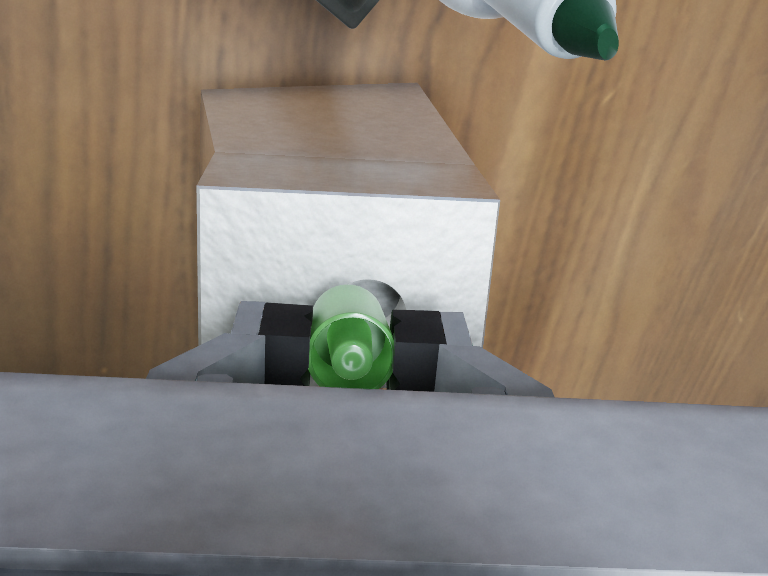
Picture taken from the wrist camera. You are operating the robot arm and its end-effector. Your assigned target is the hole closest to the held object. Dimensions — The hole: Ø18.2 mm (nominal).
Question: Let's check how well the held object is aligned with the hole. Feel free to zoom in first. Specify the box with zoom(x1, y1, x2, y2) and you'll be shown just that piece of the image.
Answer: zoom(180, 170, 420, 410)
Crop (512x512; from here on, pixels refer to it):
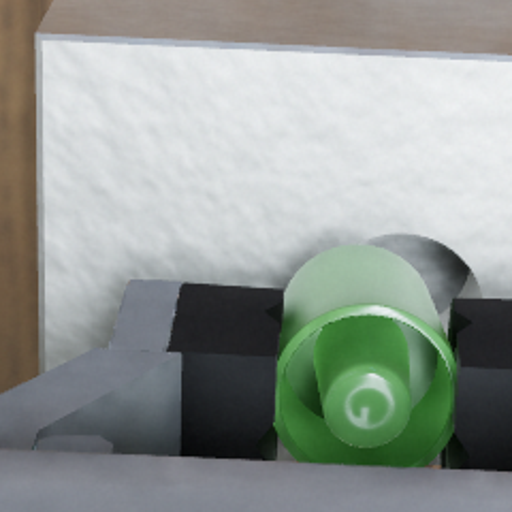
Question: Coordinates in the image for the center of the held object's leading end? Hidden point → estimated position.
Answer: (356, 317)
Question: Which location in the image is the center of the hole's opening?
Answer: (399, 312)
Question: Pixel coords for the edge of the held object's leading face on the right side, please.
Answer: (432, 309)
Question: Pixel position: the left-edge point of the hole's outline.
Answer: (314, 321)
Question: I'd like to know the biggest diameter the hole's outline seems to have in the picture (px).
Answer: 169
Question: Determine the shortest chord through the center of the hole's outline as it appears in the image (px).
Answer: 155
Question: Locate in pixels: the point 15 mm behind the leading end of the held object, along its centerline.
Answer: (362, 364)
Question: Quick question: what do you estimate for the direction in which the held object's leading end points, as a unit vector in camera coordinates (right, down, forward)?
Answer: [-0.08, -0.26, 0.96]
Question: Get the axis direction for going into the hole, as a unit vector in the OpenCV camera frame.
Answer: [-0.07, -0.36, 0.93]
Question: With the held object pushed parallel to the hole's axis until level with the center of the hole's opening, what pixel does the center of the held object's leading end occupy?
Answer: (353, 278)
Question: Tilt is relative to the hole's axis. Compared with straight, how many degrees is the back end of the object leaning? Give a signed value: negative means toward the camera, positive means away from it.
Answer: -6°
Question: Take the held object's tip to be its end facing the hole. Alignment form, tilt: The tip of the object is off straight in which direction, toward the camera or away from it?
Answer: The tip is off straight by 6° away from the camera.
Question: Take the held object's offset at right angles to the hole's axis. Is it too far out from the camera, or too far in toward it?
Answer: Too far in toward the camera, 4.5 mm.
